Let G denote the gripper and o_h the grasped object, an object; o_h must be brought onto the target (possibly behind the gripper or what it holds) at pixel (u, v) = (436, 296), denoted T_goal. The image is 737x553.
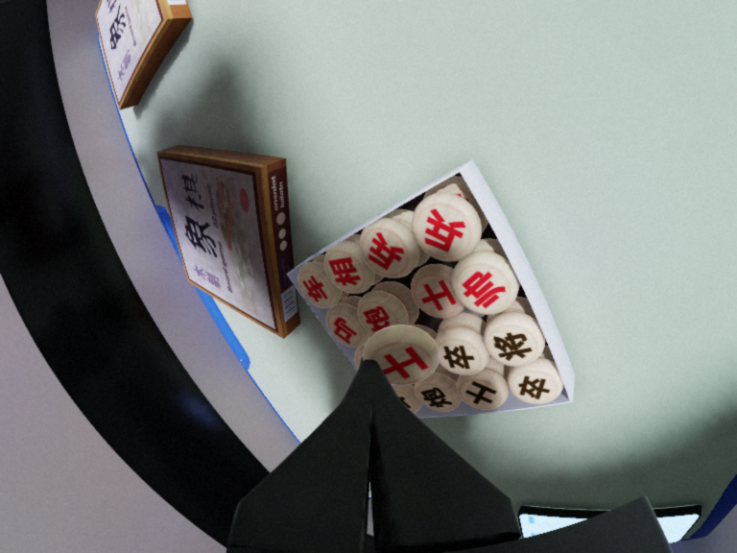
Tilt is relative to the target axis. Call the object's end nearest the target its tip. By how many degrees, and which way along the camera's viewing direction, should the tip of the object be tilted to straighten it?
11° toward the camera
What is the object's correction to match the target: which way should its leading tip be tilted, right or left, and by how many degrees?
Right, 24 degrees
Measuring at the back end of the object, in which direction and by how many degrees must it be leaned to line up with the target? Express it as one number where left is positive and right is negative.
+24°
